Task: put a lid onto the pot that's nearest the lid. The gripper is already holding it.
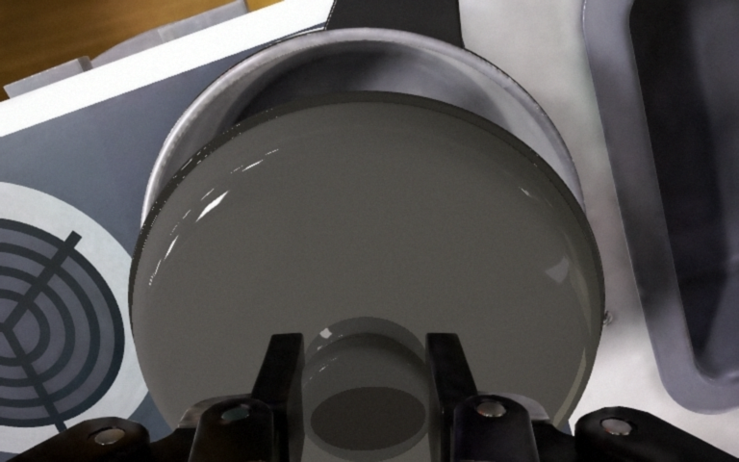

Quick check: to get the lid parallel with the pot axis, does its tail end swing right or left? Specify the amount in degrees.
0.8 degrees right
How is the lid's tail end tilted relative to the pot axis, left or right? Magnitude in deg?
0.8 degrees left
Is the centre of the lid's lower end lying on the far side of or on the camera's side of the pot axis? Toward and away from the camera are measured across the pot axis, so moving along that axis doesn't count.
far side
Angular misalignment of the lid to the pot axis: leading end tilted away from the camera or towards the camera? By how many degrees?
4.6 degrees towards
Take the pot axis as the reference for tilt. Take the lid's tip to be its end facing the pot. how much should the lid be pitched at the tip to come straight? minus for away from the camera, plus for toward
-4.6°
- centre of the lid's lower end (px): (366, 322)
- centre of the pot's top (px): (364, 261)
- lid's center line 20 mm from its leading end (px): (366, 368)
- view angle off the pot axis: 22.1 degrees
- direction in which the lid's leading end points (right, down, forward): [0.00, -0.41, 0.91]
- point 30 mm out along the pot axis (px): (365, 309)
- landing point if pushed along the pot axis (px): (366, 295)
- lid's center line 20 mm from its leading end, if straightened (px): (367, 362)
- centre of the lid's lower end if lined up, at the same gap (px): (365, 286)
